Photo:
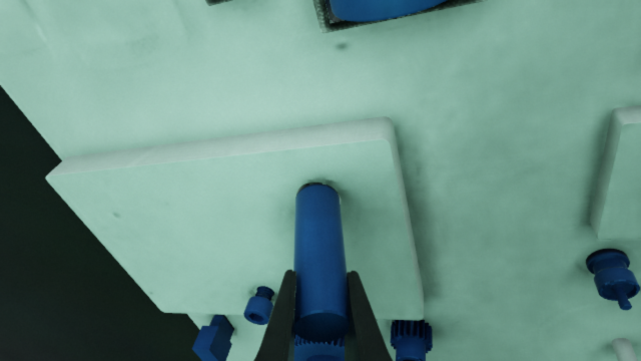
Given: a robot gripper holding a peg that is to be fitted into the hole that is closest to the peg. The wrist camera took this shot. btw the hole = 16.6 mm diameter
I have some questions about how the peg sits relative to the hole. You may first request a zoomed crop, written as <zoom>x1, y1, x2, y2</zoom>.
<zoom>170, 80, 440, 350</zoom>
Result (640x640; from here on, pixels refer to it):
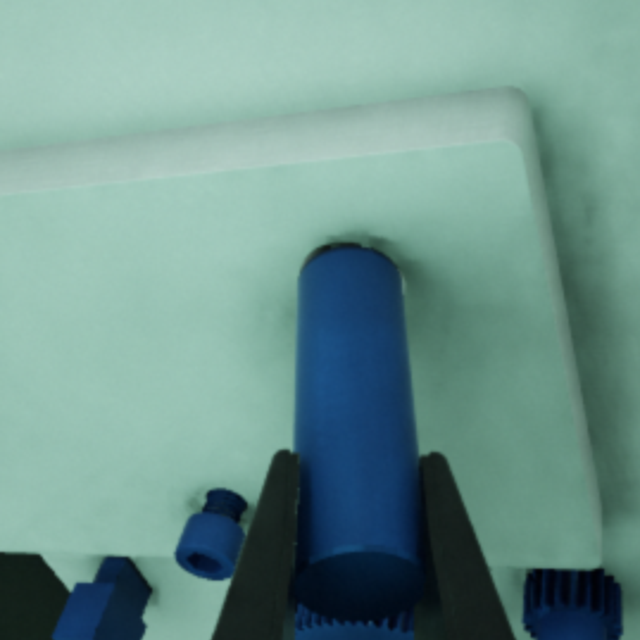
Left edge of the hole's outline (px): (301, 268)
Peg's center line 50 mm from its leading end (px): (360, 587)
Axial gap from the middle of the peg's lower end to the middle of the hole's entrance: 4.4 mm
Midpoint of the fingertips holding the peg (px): (364, 485)

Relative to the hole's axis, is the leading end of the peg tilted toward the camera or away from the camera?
Away
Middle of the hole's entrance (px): (352, 283)
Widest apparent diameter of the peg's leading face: 105 px
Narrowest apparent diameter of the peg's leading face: 76 px

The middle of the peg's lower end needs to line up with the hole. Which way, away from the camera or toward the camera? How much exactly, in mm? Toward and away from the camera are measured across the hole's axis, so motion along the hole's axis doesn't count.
Away, 4.3 mm

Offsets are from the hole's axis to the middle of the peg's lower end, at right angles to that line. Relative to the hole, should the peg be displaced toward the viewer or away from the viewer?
Away from the viewer
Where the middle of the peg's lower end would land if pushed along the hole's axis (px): (355, 263)
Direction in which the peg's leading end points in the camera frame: [-0.03, -0.65, 0.76]
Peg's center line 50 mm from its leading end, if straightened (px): (263, 584)
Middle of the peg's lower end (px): (349, 283)
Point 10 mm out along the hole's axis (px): (339, 328)

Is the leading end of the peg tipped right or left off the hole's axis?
Left
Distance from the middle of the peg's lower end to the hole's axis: 4.3 mm
